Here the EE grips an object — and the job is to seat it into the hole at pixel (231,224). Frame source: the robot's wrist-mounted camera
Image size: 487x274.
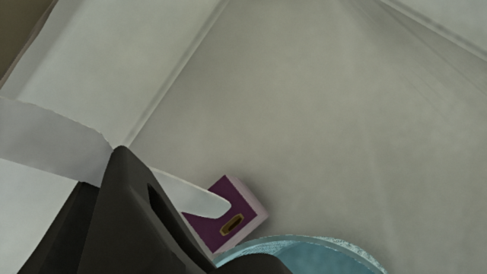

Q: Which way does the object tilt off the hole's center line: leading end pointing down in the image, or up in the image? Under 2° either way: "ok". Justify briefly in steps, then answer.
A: Leading end at [224, 211]
50 mm back along its center line: [170, 191]
If it were straight, that would be at [186, 210]
The difference has a component of 18.9 px up in the image
At about 2.9 px/mm, that's 18.9 / 2.9 = 6.5 mm
Its back end leans asin(6.5 / 50) = 7° that way, so its leading end points down in the image
Final answer: down

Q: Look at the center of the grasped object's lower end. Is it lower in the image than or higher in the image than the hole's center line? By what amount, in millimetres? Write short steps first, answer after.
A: Leading end at [224, 211], hole at [231, 224]
Gap along the axis ≈ 32.7 mm
Pushed straight in, it lands at [241, 211]
Its miss has a component of 13.0 px up in the image
Scale that way ≈ 2.07 px/mm
Offset = 13.0 / 2.07 = 6.3 mm
Final answer: higher, 6.3 mm

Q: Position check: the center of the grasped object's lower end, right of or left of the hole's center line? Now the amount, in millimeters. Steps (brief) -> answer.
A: Leading end at [224, 211], hole at [231, 224]
Gap along the axis ≈ 32.7 mm
Pushed straight in, it lands at [241, 211]
Its miss has a component of 10.1 px right
Scale that way ≈ 1.99 px/mm
Offset = 10.1 / 1.99 = 5.1 mm
Final answer: right, 5.1 mm

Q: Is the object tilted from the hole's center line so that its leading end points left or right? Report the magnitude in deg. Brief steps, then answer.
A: Leading end at [224, 211]
50 mm back along its center line: [170, 191]
If it were straight, that would be at [186, 210]
The difference has a component of 17.0 px left
At about 2.73 px/mm, that's 17.0 / 2.73 = 6.2 mm
Its back end leans asin(6.2 / 50) = 7° that way, so its leading end points right
Final answer: right, 7°
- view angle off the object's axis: 24°
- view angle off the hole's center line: 14°
